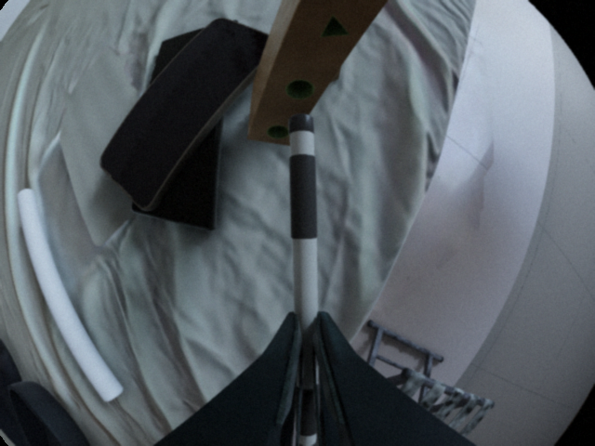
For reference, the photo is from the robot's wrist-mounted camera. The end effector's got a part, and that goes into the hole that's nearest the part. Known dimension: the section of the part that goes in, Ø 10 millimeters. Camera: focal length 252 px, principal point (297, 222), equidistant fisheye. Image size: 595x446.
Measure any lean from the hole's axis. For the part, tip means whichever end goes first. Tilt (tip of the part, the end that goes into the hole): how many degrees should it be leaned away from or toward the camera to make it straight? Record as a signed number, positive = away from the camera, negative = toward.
16°

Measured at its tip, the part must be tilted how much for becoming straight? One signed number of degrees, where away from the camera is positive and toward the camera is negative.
+16°

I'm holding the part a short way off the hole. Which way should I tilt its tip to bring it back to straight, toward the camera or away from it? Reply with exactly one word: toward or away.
away
